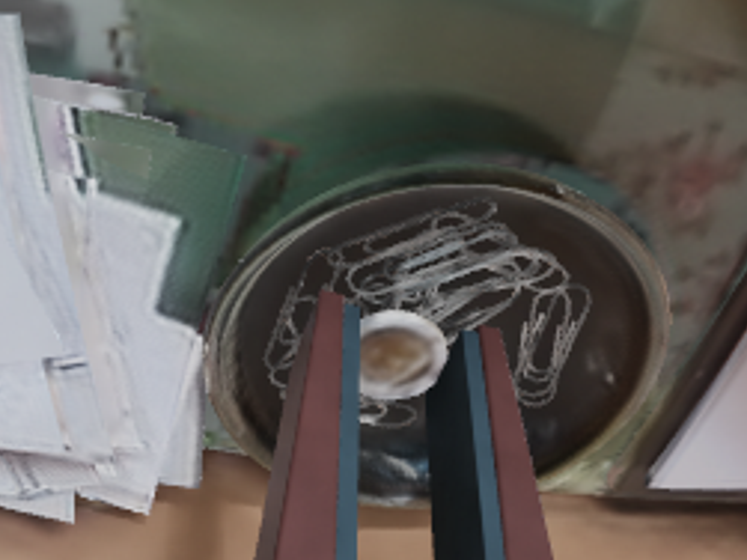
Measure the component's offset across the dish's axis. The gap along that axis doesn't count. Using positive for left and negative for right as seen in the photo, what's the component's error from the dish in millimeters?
+9 mm

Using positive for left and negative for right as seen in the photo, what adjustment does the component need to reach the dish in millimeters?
-9 mm

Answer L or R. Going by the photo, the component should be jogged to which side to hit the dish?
R

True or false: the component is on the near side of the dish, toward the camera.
True

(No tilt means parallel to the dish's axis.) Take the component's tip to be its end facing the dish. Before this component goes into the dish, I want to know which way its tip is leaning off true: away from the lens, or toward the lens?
Away from the lens
